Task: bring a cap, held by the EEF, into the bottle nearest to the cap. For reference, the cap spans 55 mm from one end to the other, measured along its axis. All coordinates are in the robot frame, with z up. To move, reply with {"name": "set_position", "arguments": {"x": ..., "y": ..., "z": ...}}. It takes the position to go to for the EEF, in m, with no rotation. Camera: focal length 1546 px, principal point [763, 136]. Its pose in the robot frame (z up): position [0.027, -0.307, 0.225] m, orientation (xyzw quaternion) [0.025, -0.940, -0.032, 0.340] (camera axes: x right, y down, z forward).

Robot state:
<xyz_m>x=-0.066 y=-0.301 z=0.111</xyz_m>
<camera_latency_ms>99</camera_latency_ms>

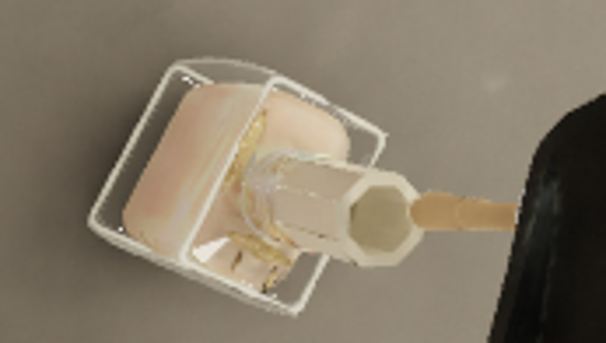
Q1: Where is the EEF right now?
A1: x=-0.066 y=-0.301 z=0.111
